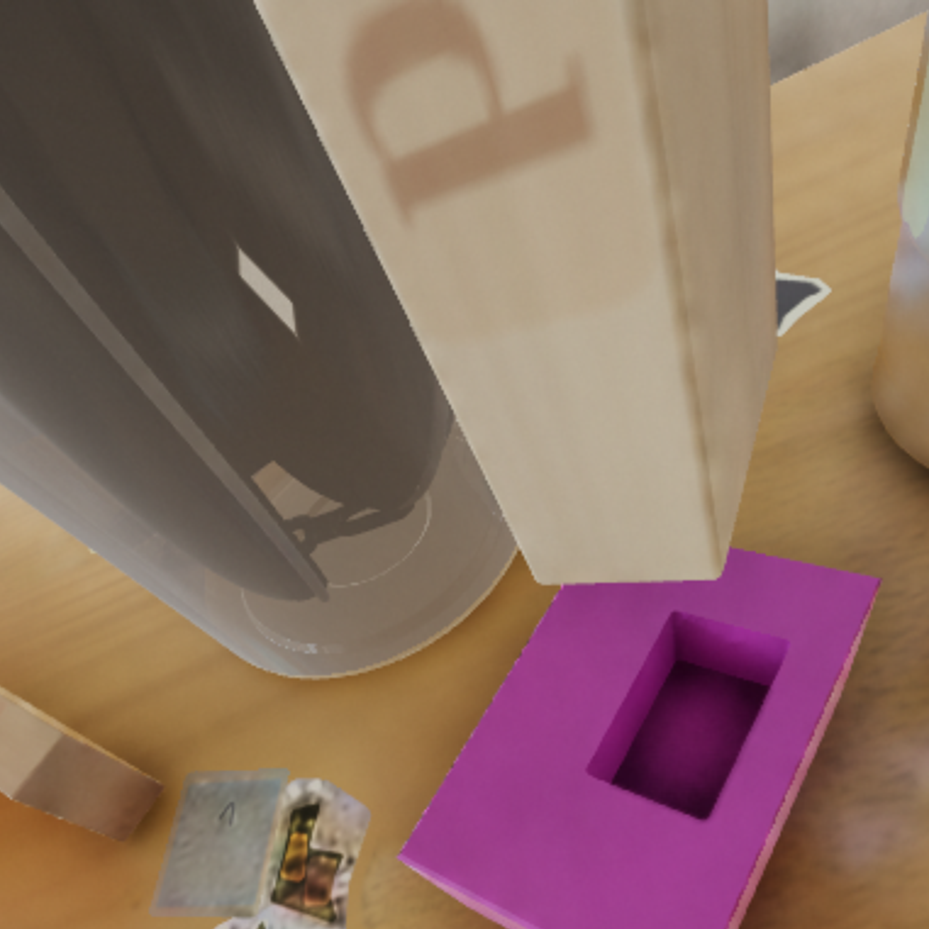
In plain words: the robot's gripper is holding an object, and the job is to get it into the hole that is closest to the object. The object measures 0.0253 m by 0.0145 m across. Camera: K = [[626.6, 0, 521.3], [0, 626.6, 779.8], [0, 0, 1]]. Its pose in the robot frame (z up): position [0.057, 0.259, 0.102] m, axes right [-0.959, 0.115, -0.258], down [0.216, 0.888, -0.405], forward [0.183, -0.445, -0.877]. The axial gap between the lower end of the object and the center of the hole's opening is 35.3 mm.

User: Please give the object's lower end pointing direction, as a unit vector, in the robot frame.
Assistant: [-0.10, 0.07, -0.99]
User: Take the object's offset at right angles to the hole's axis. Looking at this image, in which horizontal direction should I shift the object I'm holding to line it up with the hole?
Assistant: To the right.
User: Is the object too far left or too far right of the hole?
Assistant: left
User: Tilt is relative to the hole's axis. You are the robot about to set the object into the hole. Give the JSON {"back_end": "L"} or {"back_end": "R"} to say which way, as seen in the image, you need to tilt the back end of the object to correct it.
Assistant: {"back_end": "R"}
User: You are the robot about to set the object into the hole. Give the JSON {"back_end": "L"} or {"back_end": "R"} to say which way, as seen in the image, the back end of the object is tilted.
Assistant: {"back_end": "L"}
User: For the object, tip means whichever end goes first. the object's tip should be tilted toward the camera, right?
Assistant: no
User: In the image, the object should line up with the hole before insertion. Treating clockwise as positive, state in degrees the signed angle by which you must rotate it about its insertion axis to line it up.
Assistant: +12.3°
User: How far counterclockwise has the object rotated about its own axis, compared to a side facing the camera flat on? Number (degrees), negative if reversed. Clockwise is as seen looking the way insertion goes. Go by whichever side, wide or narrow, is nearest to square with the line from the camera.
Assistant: -20.3
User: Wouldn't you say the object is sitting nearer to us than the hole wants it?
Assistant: No
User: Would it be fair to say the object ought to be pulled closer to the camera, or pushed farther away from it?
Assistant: pulled
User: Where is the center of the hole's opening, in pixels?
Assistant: (688, 707)
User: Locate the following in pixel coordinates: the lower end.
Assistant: (660, 465)
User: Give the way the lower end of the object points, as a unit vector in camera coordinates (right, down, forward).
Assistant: [0.36, 0.45, 0.82]
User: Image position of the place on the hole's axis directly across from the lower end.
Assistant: (677, 482)
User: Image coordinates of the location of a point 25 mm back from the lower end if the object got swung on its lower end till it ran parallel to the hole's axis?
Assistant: (625, 14)
